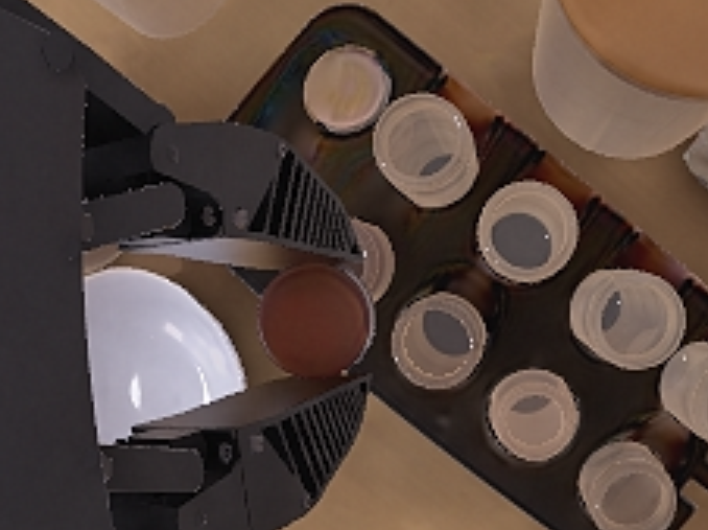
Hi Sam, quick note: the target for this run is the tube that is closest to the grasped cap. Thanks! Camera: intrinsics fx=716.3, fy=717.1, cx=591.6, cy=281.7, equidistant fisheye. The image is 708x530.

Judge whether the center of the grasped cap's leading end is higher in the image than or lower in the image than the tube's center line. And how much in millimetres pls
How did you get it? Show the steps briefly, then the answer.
Leading end at (320, 318), tube at (328, 262)
Gap along the axis ≈ 14.6 mm
Pushed straight on, it lands at (332, 315)
Its miss has a component of 53.4 px toward the bottom of the picture
Scale that way ≈ 3.46 px/mm
Offset = 53.4 / 3.46 = 15.4 mm
Answer: lower, 15.4 mm
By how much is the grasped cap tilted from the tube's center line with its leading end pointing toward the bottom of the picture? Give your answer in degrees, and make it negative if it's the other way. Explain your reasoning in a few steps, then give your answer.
Leading end at (320, 318)
10 mm back along its center line: (315, 320)
If it were straight, that would be at (310, 320)
The difference has a component of 0.7 px toward the top of the picture
At about 3.91 px/mm, that's 0.7 / 3.91 = 0.2 mm
Its tail end leans asin(0.2 / 10) = 1° that way, so its leading end points toward the bottom of the picture
Answer: 1
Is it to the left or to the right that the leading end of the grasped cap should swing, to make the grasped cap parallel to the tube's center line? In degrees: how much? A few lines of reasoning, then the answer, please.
Leading end at (320, 318)
10 mm back along its center line: (315, 320)
If it were straight, that would be at (310, 320)
The difference has a component of 4.4 px to the right
At about 3.68 px/mm, that's 4.4 / 3.68 = 1.2 mm
Its tail end leans asin(1.2 / 10) = 7° that way, so its leading end points to the left
Answer: right, 7 degrees
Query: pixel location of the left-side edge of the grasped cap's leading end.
(265, 318)
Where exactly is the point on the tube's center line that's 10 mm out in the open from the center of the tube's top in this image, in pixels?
(319, 261)
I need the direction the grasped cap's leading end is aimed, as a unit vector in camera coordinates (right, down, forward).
[-0.24, 0.00, 0.97]
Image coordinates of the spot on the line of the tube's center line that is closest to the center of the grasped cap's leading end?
(315, 261)
